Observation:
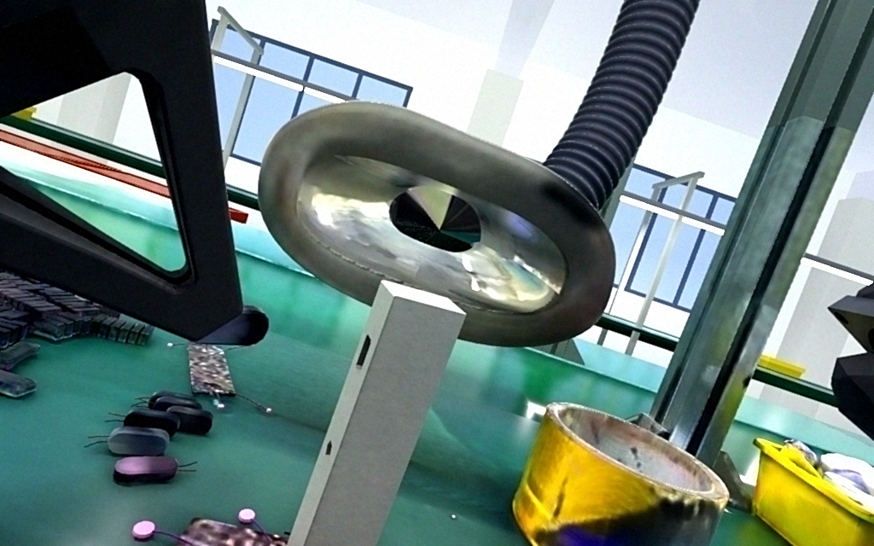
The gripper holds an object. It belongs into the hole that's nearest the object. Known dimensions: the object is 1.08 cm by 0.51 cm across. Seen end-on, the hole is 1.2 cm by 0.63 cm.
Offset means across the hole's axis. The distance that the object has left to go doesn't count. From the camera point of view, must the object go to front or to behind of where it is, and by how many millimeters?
To front, 2.5 mm

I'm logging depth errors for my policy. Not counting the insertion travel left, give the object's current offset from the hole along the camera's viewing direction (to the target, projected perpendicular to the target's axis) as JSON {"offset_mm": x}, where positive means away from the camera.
{"offset_mm": 2.5}

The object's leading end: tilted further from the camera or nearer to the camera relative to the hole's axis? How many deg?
Further, 14°

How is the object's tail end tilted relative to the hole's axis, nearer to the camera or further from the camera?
Nearer

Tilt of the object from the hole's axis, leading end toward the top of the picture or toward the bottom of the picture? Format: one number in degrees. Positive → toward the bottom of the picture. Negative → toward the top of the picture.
-8

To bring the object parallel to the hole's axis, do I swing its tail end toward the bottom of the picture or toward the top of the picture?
Up

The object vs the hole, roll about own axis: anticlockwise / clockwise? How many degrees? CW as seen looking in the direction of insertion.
0°

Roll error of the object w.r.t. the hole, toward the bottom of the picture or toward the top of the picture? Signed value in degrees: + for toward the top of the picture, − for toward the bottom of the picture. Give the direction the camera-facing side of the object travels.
0
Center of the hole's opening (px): (363, 354)
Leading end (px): (266, 326)
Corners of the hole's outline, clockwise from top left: (367, 333), (371, 341), (358, 376), (355, 367)
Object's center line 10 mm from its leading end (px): (229, 324)
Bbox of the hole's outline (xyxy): [355, 333, 371, 376]
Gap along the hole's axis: 29.5 mm
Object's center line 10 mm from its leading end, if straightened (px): (229, 319)
